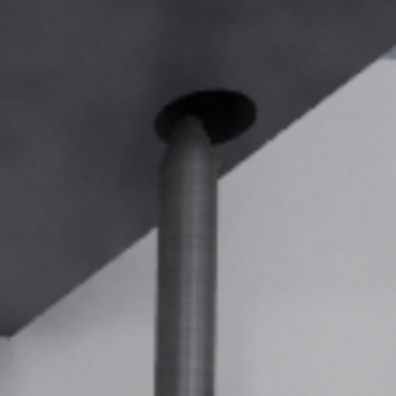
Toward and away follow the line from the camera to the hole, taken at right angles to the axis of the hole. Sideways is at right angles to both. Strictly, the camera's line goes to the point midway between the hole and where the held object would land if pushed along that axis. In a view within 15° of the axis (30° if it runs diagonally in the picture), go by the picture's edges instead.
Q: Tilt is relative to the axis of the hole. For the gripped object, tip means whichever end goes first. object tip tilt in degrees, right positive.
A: 3
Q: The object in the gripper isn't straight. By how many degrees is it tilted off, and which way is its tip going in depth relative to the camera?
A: 13°, tip toward the camera
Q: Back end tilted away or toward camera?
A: away
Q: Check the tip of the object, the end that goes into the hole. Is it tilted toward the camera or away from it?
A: Toward the camera
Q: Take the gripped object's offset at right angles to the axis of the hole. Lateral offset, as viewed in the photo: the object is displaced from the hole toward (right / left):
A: Left
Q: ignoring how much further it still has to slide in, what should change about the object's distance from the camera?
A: make it farther
